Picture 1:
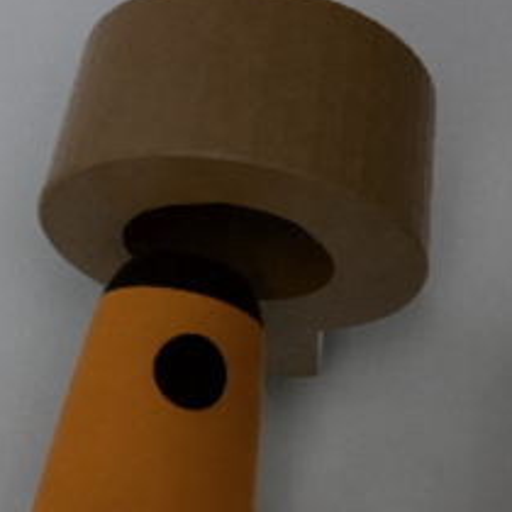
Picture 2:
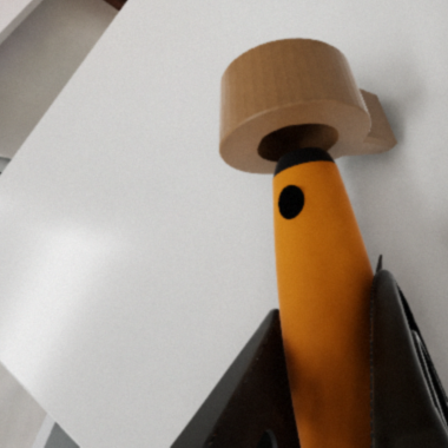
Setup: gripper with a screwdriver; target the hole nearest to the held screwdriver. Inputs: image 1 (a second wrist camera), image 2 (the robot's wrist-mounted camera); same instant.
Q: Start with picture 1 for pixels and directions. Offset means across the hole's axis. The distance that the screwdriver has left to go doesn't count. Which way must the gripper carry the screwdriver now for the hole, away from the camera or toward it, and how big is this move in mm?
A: Toward the camera, 5.9 mm.

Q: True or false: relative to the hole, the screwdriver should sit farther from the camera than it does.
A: False

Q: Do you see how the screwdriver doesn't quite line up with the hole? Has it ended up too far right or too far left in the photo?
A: It's ended up too far left.
